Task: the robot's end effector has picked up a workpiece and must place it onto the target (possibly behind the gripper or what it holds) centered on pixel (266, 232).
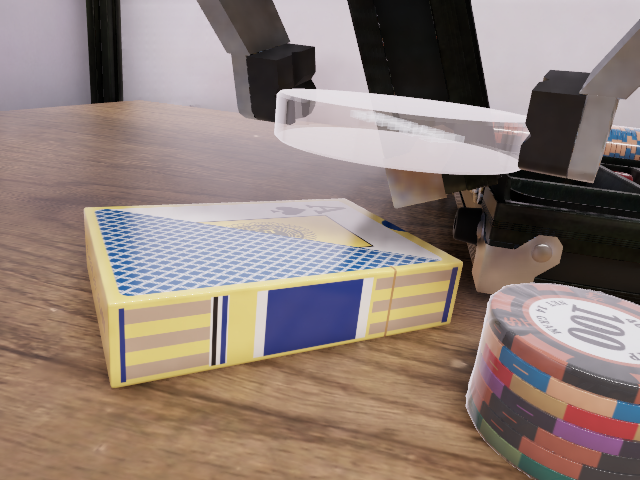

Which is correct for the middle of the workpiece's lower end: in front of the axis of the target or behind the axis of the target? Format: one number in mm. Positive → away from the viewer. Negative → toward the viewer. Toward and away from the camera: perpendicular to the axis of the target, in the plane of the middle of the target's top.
-10.1
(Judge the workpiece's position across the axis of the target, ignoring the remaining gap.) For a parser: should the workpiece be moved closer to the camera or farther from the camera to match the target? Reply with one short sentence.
It should be moved farther from the camera.
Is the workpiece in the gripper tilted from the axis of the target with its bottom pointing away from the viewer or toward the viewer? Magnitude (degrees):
0°
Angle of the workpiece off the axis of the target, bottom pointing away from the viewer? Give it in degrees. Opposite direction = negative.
0
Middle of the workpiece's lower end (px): x=396, y=146
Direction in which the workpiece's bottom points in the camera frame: [-0.10, 0.94, 0.34]
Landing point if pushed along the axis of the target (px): x=380, y=257
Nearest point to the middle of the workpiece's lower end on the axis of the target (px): x=273, y=127
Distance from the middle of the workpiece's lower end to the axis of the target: 33.4 mm
